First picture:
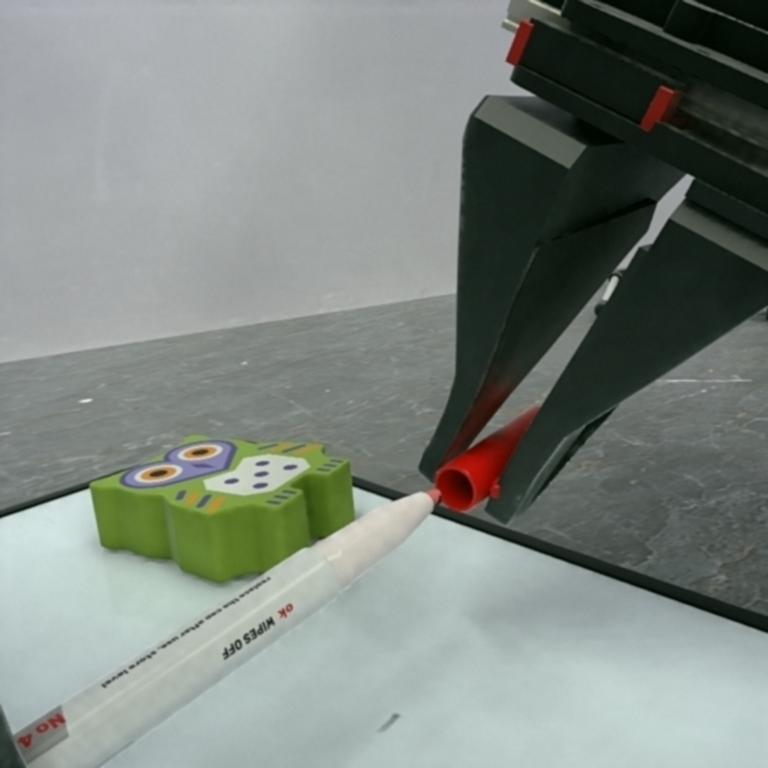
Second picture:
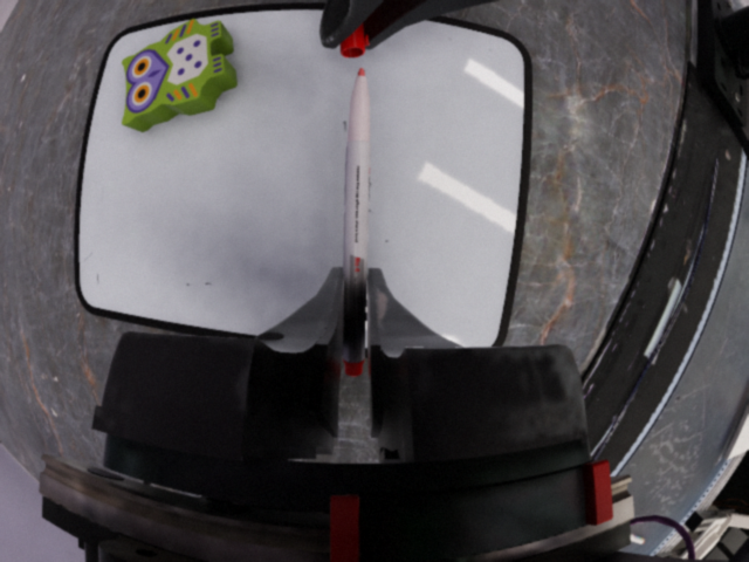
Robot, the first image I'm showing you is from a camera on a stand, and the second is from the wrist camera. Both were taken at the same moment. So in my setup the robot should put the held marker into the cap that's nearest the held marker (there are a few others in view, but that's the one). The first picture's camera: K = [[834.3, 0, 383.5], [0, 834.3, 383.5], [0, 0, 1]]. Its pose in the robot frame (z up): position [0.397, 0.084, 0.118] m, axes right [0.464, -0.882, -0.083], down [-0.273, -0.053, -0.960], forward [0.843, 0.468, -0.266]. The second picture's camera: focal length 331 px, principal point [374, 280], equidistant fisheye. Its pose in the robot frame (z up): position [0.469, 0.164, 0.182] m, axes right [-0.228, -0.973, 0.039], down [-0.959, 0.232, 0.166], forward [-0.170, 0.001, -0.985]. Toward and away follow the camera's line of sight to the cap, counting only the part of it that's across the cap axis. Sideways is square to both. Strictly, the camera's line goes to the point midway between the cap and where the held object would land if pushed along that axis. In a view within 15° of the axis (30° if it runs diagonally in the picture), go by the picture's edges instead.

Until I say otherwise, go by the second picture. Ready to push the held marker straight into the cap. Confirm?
Not yet. Swing the held marker's rear end 6 degrees right and 4 degrees toward the camera, pivoting on its leading end. Move the held marker 3 mm left and 4 mm away from the camera. Then push it straight in.
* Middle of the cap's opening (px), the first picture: [455, 488]
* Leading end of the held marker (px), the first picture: [439, 493]
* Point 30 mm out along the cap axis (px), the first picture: [367, 550]
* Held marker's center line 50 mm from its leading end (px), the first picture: [239, 628]
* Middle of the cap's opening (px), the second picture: [352, 52]
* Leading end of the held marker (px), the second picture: [361, 68]
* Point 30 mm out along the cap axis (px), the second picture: [357, 114]
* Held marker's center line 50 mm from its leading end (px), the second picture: [357, 184]
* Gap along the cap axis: 10 mm
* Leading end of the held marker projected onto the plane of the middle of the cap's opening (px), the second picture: [360, 48]
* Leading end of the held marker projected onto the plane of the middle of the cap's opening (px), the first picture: [466, 474]
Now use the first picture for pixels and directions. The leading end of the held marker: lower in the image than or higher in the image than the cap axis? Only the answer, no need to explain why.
Higher
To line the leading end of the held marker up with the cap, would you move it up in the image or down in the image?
Down
